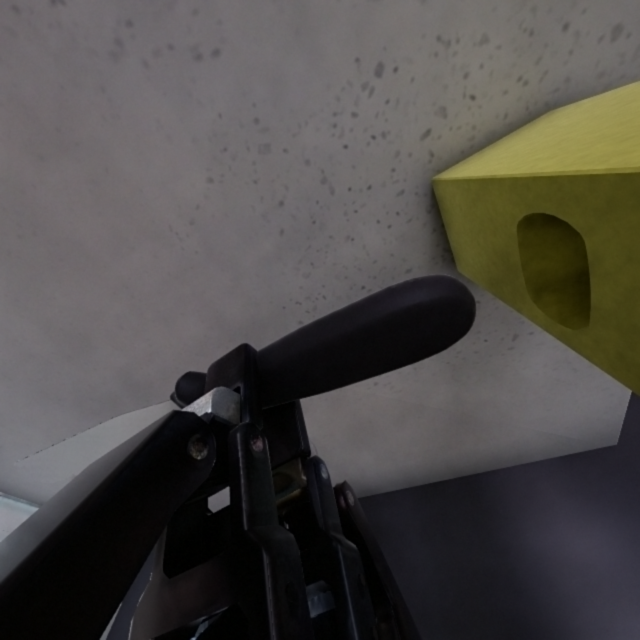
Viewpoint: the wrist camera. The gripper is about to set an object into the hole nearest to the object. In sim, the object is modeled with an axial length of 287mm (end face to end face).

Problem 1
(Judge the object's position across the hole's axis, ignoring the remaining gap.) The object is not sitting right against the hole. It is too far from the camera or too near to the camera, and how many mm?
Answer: Too far from the camera, by 17.8 mm.
